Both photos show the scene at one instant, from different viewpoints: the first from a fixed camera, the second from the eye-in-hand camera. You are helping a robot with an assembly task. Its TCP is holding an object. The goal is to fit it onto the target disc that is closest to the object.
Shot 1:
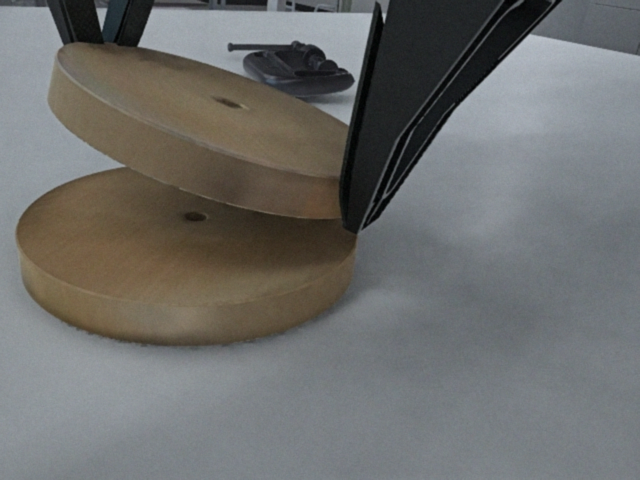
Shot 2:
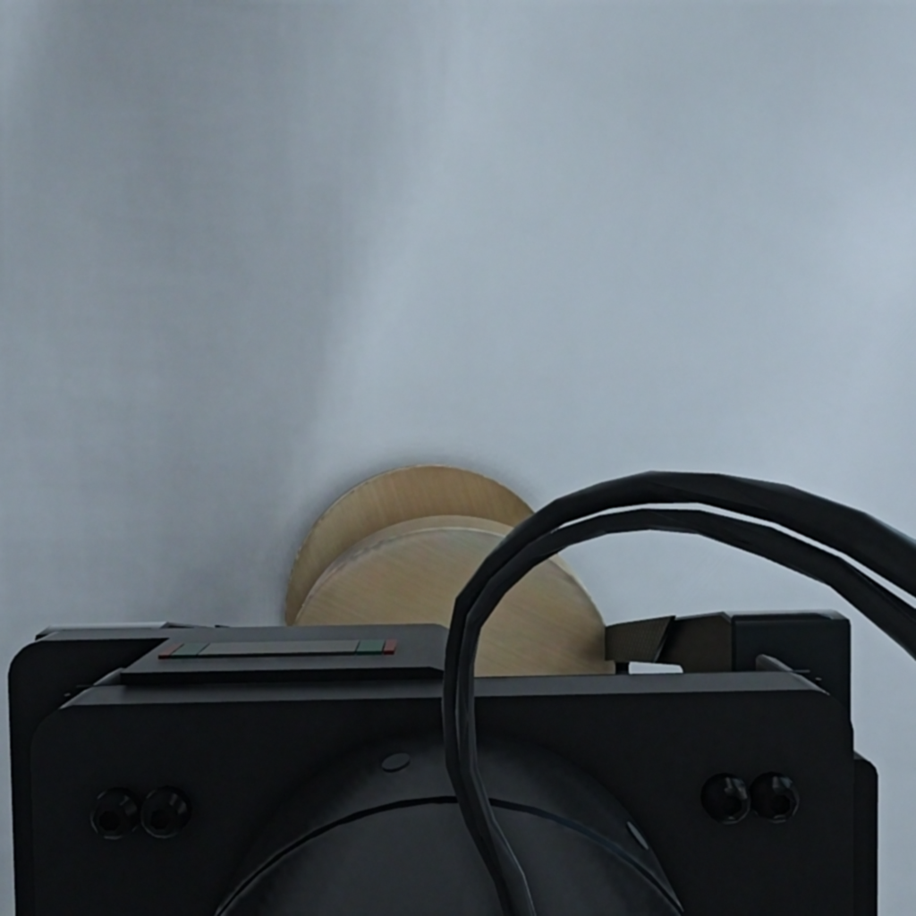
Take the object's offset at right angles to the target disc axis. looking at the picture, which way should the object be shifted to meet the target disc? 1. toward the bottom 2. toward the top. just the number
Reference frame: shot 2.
2
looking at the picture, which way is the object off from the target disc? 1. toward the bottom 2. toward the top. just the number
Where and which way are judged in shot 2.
1
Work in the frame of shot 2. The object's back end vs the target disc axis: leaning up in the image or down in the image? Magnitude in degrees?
10.0 degrees down
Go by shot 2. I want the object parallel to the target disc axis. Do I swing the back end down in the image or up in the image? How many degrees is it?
10.0 degrees up
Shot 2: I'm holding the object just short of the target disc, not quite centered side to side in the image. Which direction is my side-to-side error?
Rightward.
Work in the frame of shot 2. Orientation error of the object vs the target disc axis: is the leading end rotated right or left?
Right
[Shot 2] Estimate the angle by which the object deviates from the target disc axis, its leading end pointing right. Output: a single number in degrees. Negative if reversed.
11.3
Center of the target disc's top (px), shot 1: [196, 215]
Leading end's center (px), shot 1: [221, 140]
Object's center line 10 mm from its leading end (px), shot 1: [232, 107]
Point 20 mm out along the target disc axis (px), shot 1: [196, 146]
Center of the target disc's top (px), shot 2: [433, 608]
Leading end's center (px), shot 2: [449, 665]
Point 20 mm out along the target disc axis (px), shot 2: [445, 626]
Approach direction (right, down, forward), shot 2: [-0.22, -0.03, 0.97]
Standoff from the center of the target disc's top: 18.8 mm
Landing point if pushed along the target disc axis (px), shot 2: [436, 644]
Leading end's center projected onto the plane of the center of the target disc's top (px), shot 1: [220, 202]
